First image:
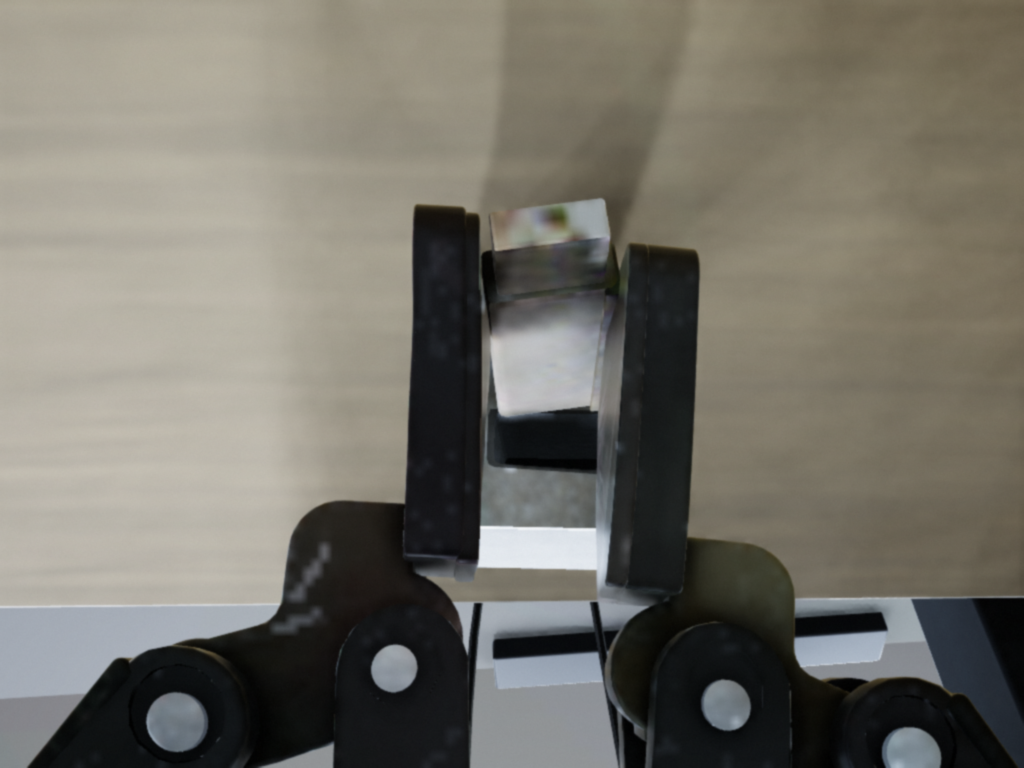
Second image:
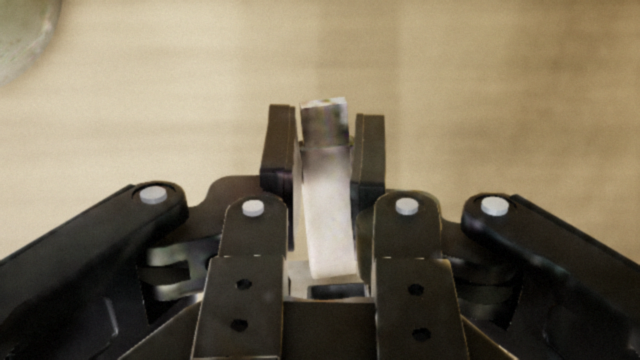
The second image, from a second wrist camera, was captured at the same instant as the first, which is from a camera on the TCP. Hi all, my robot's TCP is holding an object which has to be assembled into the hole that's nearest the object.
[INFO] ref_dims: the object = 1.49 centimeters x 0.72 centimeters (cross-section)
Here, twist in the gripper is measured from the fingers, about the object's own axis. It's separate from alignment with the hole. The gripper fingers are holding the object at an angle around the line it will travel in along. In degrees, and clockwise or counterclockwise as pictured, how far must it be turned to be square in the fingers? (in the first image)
9 degrees, clockwise
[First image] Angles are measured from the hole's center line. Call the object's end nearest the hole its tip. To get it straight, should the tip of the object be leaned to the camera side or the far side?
Lean it 2° to the far side.
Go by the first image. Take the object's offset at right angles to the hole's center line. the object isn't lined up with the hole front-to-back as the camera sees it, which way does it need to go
forward, toward the camera
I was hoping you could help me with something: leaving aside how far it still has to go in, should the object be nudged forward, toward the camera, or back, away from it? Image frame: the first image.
forward
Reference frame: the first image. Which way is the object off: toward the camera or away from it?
Away from the camera, 6.2 mm.
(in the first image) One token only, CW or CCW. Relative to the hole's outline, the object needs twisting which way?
CW
